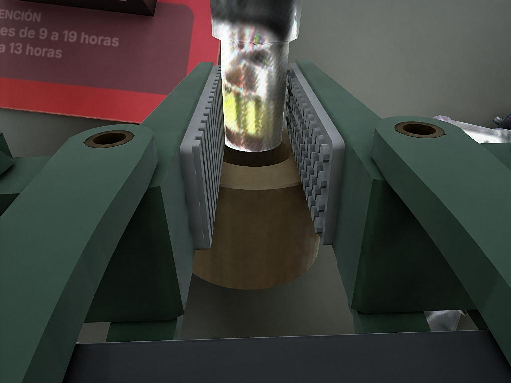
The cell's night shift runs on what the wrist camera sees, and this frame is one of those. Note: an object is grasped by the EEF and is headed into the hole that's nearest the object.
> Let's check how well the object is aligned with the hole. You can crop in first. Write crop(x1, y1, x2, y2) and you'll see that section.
crop(170, 0, 400, 230)
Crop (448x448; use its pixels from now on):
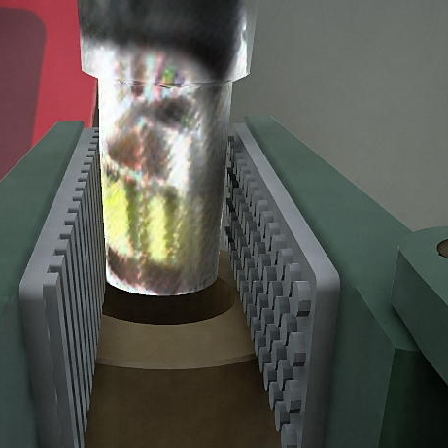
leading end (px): (159, 272)
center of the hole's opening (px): (156, 290)
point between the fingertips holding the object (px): (165, 193)
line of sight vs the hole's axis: 68°
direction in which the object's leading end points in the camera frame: [-0.03, 0.87, 0.50]
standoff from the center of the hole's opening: 1 mm
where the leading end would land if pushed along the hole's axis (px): (159, 277)

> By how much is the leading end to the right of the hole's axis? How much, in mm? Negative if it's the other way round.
0

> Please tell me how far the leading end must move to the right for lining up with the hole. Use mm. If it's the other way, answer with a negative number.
0

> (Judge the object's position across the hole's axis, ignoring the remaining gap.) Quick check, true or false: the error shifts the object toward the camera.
False

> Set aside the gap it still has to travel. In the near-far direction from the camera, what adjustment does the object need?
Move it nearer the camera.
